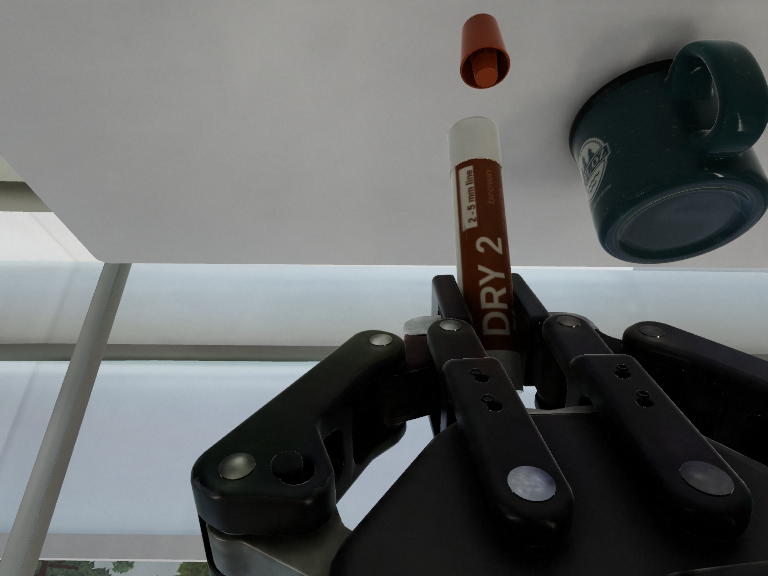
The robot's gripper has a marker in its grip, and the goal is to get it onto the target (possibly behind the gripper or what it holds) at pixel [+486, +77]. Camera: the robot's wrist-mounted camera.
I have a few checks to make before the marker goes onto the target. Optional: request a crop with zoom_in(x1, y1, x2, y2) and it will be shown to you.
zoom_in(370, 20, 540, 190)
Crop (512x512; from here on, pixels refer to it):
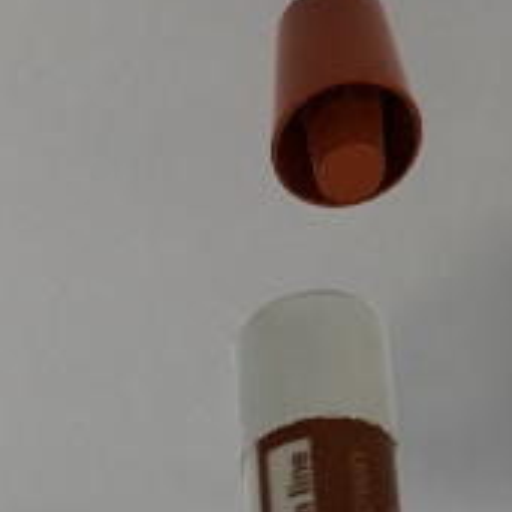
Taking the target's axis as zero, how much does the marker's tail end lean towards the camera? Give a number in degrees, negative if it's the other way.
-10
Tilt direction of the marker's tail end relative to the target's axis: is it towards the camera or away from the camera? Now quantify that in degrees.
10° away
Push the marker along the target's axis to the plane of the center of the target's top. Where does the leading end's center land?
[292, 188]
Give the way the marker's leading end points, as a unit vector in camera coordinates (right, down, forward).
[-0.01, -0.94, 0.34]
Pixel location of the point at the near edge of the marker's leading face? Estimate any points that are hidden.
[300, 287]
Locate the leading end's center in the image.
[308, 336]
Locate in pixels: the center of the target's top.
[350, 174]
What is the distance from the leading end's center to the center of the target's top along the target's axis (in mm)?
25.9
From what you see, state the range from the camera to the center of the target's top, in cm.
20.5 cm
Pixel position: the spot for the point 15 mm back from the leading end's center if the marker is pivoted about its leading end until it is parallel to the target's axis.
[319, 432]
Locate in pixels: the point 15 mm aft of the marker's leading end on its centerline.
[318, 446]
